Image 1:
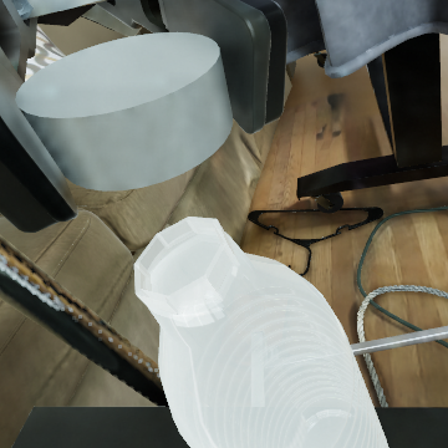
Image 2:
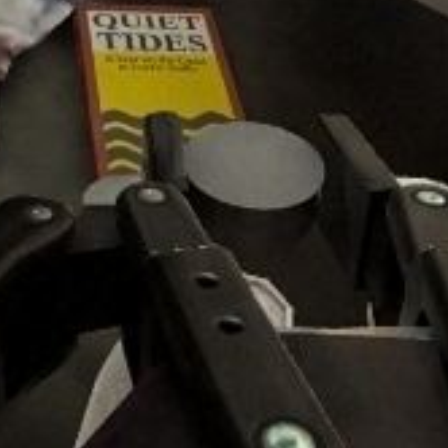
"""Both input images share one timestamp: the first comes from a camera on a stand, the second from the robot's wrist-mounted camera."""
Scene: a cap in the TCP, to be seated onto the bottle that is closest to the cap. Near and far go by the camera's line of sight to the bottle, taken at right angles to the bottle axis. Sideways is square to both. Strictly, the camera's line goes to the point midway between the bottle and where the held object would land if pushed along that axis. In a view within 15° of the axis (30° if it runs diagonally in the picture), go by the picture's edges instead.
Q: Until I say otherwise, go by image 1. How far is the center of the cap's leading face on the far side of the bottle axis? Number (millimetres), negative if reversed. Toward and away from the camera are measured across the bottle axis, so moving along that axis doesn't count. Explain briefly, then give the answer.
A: Image 1: leading end at (149, 131), bottle at (179, 253)
Image 2: leading end at (245, 204), bottle at (246, 312)
Let g be the gap along the axis, d the offset away from image 1's camera, and s the offset to the right in image 1
s ≈ 8.9 mm
In image 1 it looks 19.9 mm out along the axis: 0.77 g + 0.64 d - 0.04 s = 19.9
In image 2 it looks 20.3 mm out along the axis: 0.59 g - 0.69 d - 0.43 s = 20.3
Solving: g = 32.4 mm, d = -7.3 mm
Answer: -7.3
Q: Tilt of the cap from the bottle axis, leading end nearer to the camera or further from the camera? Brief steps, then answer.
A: If it were straight, the cap would be seen about 70° from end-on
It's seen about 61° from end-on
Its tail end leans 70 - 61 = 9° nearer to the camera, so its leading end points further from the camera
Answer: Further
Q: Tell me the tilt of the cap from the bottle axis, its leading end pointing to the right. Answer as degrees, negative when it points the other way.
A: -8
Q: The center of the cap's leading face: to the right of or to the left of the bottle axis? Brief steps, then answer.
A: Leading end at (149, 131), bottle at (179, 253)
Gap along the axis ≈ 32.6 mm
Pushed straight on, it lands at (222, 247)
Its miss has a component of 39.5 px to the right
Scale that way ≈ 4.46 px/mm
Offset = 39.5 / 4.46 = 8.9 mm
Answer: Right
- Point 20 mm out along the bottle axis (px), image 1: (133, 194)
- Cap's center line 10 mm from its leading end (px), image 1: (128, 77)
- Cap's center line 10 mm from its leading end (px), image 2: (251, 169)
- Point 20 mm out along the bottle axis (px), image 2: (271, 267)
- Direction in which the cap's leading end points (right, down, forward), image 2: [0.01, 0.79, 0.61]
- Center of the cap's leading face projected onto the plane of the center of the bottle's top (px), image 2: (208, 284)
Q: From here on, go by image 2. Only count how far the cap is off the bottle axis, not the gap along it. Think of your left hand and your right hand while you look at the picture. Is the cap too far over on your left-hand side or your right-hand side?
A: It's too far over on the left-hand side.
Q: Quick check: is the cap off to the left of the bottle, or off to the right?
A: It's off to the left.
